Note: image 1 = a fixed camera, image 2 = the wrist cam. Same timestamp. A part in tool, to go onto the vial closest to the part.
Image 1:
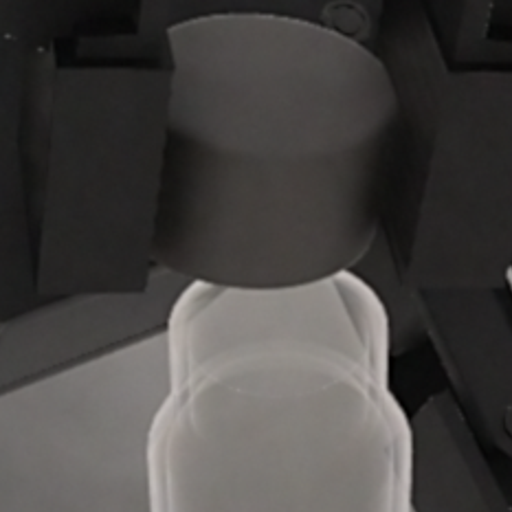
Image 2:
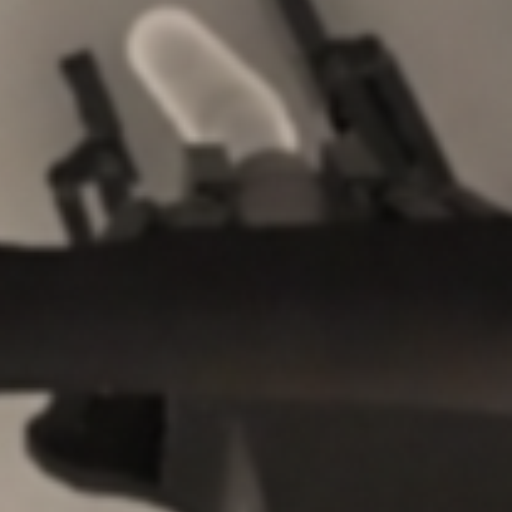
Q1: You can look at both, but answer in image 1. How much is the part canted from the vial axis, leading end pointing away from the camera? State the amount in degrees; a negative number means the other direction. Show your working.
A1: Leading end at (245, 213)
10 mm back along its center line: (260, 104)
If it were straight, that would be at (244, 109)
The difference has a component of 6.3 px farther from the camera
At about 8.13 px/mm, that's 6.3 / 8.13 = 0.8 mm
Its back end leans asin(0.8 / 10) = 5° that way, so its leading end points closer to the camera
So: -5

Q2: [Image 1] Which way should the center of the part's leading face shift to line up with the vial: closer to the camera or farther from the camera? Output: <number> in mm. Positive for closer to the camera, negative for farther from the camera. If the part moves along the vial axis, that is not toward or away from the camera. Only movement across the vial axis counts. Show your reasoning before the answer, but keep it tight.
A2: Image 1: leading end at (245, 213), vial at (279, 312)
Image 2: leading end at (267, 193), vial at (259, 149)
Let g be the gap along the axis, d the offset away from image 1's camera, and s the offset to the right in image 1
s ≈ -2.4 mm
In image 1 it looks 7.5 mm out along the axis: 0.74 g + 0.67 d + 0.01 s = 7.5
In image 2 it looks -4.6 mm across the axis (right is positive): -0.77 d - 0.64 s = -4.6
Solving: g = 3.0 mm, d = 8.0 mm
So: 8.0

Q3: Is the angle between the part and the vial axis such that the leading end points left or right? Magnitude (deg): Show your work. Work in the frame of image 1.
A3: Leading end at (245, 213)
10 mm back along its center line: (260, 104)
If it were straight, that would be at (244, 109)
The difference has a component of 16.5 px right
At about 13.53 px/mm, that's 16.5 / 13.53 = 1.2 mm
Its back end leans asin(1.2 / 10) = 7° that way, so its leading end points left
So: Left, 7°

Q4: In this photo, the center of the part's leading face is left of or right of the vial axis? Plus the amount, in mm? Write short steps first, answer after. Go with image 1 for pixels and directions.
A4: Leading end at (245, 213), vial at (279, 312)
Gap along the axis ≈ 3.0 mm
Pushed straight on, it lands at (246, 243)
Its miss has a component of 32.0 px left
Scale that way ≈ 13.2 px/mm
Offset = 32.0 / 13.2 = 2.4 mm
So: Left, 2.4 mm
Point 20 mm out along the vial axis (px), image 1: (277, 97)
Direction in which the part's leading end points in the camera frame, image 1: [-0.15, 0.85, 0.51]
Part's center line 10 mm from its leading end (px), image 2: (277, 216)
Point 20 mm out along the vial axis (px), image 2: (293, 187)
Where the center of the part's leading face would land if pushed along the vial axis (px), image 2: (262, 187)

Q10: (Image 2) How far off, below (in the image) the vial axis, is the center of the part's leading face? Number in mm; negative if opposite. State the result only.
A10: 8.2
